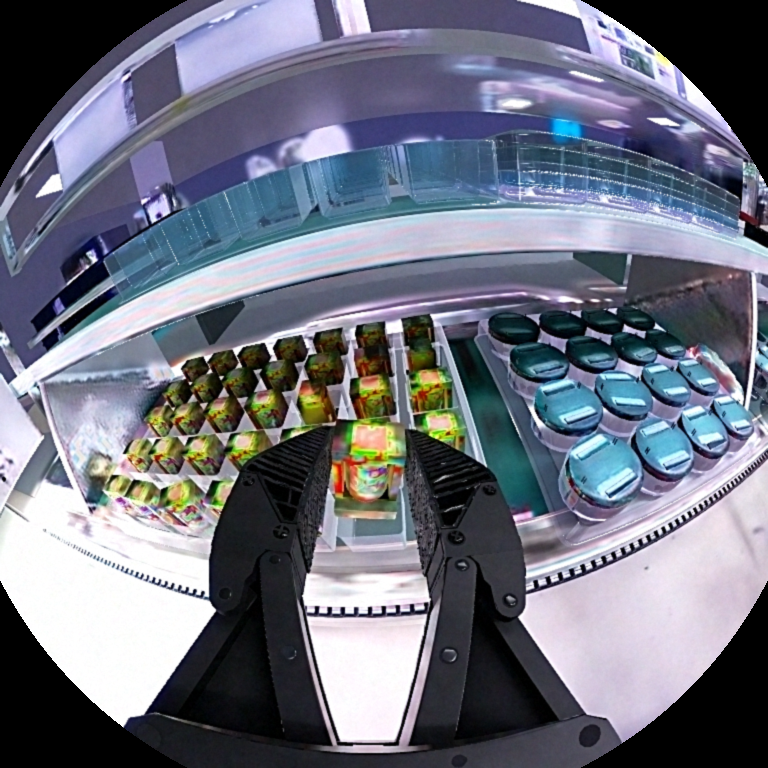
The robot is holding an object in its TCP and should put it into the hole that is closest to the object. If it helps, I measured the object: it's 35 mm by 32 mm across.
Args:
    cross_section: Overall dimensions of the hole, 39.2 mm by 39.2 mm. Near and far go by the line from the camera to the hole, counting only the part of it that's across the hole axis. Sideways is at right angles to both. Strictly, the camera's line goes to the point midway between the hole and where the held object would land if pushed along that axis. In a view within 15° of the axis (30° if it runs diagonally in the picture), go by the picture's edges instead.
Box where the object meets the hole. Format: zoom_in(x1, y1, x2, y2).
zoom_in(310, 420, 490, 600)
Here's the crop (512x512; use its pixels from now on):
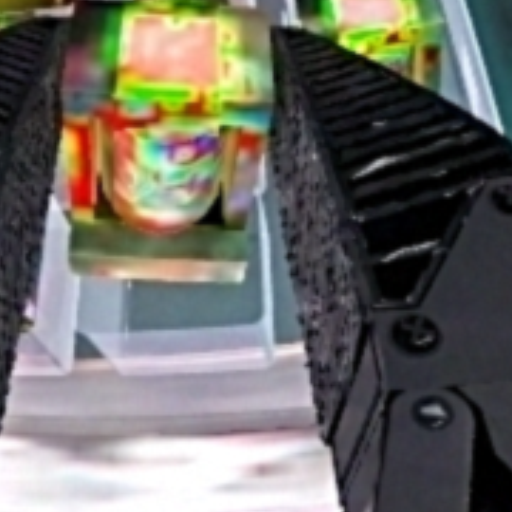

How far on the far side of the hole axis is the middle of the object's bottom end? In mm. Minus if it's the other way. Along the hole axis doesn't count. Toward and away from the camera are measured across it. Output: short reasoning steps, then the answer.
Lower end at (157, 213), hole at (168, 245)
Gap along the axis ≈ 13.3 mm
Pushed straight in, it lands at (171, 243)
Its miss has a component of 1.3 px farther from the camera
Scale that way ≈ 3.96 px/mm
Offset = 1.3 / 3.96 = 0.3 mm
Answer: 0.3

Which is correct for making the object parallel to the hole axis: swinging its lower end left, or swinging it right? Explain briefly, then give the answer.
Lower end at (157, 213)
50 mm back along its center line: (168, 56)
If it were straight, that would be at (92, 57)
The difference has a component of 70.8 px right
At about 6.3 px/mm, that's 70.8 / 6.3 = 11.2 mm
Its tail end leans asin(11.2 / 50) = 13° that way, so its lower end points left
Answer: Right

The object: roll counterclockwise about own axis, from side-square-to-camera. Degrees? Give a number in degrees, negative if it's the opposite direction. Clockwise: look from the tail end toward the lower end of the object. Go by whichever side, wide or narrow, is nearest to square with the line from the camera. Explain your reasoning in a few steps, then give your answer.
Across its lower end, its midline runs from (94, 209) to (221, 216)
Square to the camera, that would run from (94, 208) to (221, 217)
So it's rolled about 1° counterclockwise
Answer: 1

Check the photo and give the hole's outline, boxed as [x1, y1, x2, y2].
[70, 160, 266, 333]

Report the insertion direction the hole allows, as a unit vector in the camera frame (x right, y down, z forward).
[0.16, 0.77, 0.62]

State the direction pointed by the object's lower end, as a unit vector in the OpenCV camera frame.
[-0.08, 0.78, 0.62]

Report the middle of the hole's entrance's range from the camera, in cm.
18.6 cm
